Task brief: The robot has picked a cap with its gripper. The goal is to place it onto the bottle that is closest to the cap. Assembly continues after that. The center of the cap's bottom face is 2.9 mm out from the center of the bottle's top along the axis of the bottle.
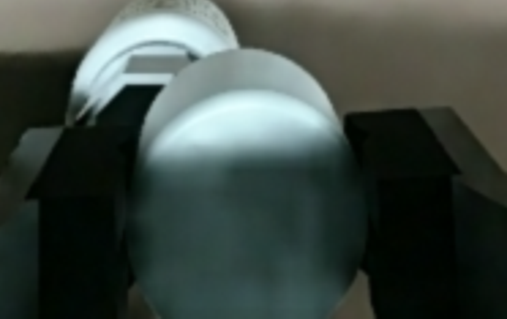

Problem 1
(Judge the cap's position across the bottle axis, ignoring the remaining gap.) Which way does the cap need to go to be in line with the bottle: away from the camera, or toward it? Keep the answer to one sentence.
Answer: It needs to go away from the camera.

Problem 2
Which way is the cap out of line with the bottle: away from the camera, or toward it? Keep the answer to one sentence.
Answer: It is out of line toward the camera.

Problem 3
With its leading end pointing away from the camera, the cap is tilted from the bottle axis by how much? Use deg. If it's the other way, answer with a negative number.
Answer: -9
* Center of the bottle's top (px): (149, 157)
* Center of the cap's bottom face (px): (240, 153)
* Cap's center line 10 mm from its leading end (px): (246, 201)
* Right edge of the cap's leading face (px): (341, 152)
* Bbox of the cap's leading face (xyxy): [138, 47, 341, 263]
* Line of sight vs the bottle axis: 22°
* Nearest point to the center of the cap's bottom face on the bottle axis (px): (147, 166)
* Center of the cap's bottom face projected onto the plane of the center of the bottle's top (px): (239, 144)
